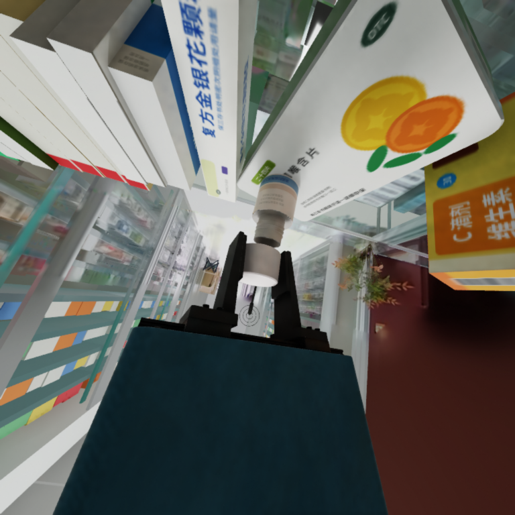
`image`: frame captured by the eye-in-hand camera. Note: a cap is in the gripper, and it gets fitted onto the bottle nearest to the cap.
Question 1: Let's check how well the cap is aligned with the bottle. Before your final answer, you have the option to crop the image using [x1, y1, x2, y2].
[200, 190, 300, 290]
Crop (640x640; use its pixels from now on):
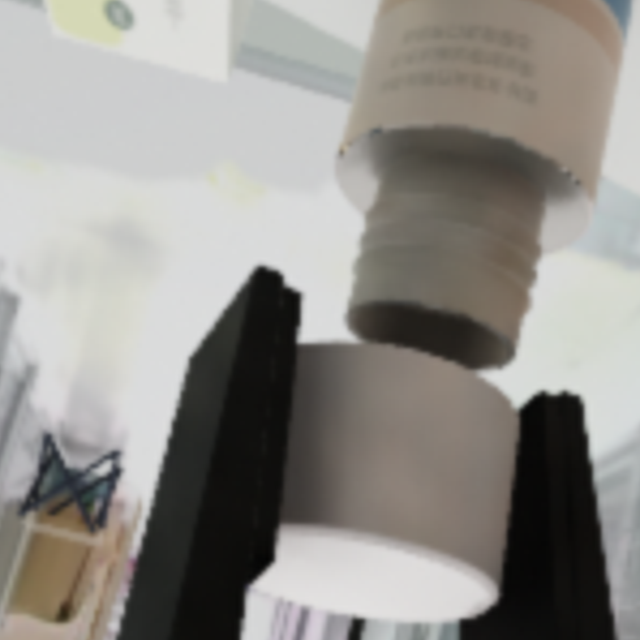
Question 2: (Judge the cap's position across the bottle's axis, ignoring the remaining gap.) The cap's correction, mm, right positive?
4.7 mm
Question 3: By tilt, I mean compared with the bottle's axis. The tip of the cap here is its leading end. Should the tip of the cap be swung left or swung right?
It should be swung right.
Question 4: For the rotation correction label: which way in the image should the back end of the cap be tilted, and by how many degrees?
Left, 3°
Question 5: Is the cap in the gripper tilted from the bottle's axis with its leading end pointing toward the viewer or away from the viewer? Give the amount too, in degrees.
7° away
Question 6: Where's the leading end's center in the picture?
[381, 406]
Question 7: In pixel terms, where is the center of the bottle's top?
[429, 338]
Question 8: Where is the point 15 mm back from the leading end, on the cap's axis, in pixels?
[364, 502]
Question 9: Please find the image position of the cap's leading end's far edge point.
[372, 456]
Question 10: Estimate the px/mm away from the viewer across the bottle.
2.4
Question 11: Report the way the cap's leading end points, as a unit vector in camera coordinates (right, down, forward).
[0.16, -0.91, 0.38]
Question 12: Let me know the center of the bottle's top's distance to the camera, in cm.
16.6 cm
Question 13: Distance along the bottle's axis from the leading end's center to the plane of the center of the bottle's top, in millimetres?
12.0 mm
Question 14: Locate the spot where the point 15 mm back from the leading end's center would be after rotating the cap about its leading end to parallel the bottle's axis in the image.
[357, 504]
